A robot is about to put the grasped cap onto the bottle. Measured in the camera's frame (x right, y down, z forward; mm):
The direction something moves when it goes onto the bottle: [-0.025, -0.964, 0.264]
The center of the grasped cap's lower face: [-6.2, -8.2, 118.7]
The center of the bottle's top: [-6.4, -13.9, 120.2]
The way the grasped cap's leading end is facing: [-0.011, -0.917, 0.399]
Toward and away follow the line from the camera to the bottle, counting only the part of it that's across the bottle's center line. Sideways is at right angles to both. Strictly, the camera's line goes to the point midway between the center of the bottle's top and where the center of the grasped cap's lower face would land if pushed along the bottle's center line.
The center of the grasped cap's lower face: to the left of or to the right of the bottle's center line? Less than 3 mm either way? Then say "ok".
ok
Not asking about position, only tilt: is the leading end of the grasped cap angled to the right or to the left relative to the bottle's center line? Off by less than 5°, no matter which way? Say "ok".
ok
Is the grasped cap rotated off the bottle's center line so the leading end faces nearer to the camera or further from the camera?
further
